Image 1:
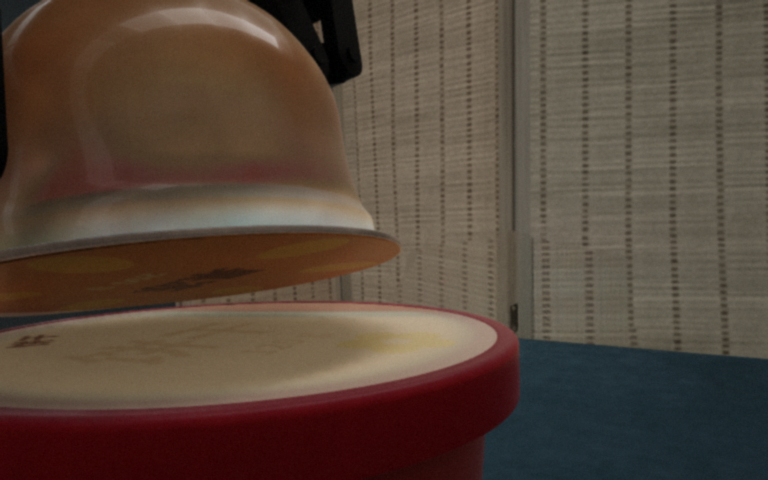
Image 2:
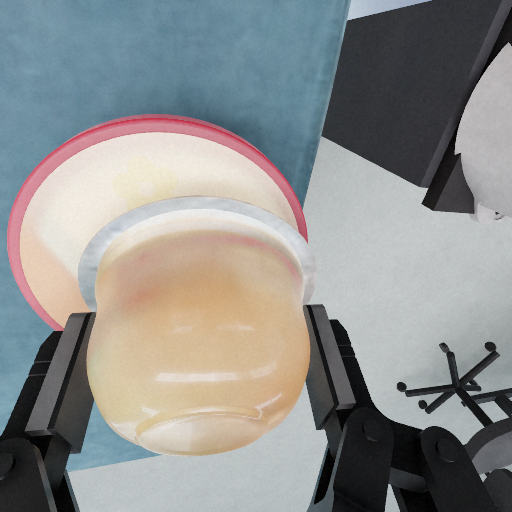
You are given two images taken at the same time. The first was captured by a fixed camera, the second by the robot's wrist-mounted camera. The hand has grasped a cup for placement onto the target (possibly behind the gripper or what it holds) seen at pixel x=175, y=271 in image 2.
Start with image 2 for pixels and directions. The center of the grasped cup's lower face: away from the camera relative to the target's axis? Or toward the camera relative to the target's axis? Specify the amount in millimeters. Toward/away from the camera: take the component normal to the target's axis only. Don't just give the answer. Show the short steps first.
Image 2: leading end at [206, 297], target at [175, 271]
Image 1: leading end at [162, 285], target at [231, 334]
Let g be the gap along the axis, d the offset away from image 2's camera, and s the offset to the right in image 2
s ≈ 12.2 mm
In image 2 it looks 10.8 mm out along the axis: 0.57 g + 0.82 d - 0.07 s = 10.8
In image 1 it looks 10.5 mm out along the axis: 0.99 g + 0.11 d - 0.11 s = 10.5
Solving: g = 11.3 mm, d = 6.4 mm
Answer: 6.4 mm away

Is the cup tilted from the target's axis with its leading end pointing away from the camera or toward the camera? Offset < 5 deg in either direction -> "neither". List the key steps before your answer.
If it were straight, the cup would be seen about 40° from end-on
It's seen about 50° from end-on
Its rear end leans 50 - 40 = 10° away from the camera, so its leading end points toward the camera
Answer: toward
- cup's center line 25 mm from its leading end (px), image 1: [152, 165]
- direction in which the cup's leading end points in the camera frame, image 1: [0.14, 0.98, -0.15]
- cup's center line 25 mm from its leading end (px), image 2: [206, 351]
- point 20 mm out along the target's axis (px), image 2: [174, 301]
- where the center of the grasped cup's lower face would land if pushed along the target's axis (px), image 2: [204, 280]
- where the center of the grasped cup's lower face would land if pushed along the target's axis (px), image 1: [164, 341]

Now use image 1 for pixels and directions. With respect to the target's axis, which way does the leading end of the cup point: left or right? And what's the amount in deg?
4 deg right

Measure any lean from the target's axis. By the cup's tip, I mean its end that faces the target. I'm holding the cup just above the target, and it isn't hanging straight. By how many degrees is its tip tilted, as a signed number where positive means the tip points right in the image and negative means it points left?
4°
